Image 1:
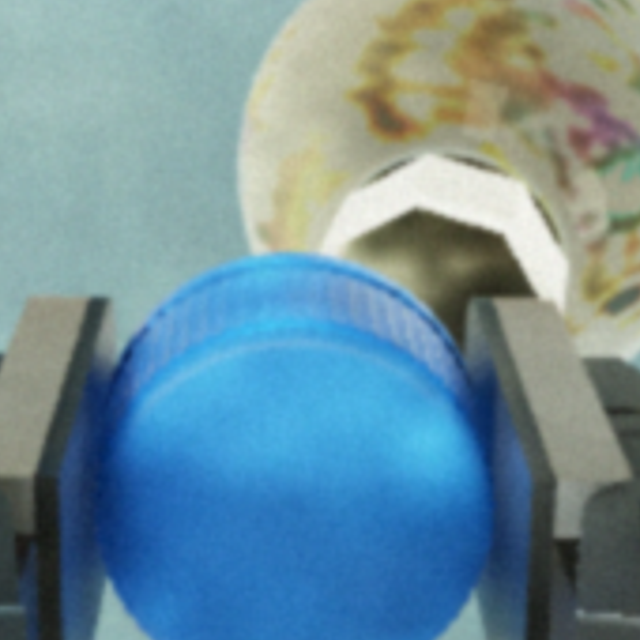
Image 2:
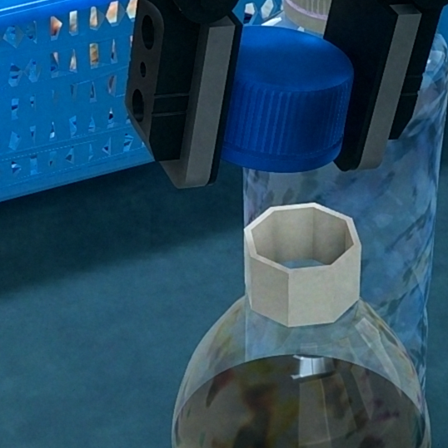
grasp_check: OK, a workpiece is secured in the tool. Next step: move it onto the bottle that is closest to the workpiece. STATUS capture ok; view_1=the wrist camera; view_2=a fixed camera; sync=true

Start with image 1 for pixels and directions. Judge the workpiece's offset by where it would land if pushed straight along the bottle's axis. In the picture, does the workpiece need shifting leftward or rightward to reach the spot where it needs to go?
It needs shifting rightward.

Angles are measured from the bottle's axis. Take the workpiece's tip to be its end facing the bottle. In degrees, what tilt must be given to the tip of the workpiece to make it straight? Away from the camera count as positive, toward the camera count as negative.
-5.3°

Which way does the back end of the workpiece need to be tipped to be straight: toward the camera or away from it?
The back end needs to be tipped away from the camera.

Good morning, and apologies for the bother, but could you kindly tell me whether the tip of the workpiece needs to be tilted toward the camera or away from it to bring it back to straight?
Toward

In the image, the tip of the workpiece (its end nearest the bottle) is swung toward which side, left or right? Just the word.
left

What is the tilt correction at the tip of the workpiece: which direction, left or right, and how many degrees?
Right, 9.8°

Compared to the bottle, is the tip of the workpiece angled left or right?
Left.

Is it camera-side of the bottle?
No.

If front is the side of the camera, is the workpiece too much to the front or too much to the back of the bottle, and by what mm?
Too much to the back, 3 mm.

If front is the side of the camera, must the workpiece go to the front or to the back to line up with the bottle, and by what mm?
To the front, 3 mm.
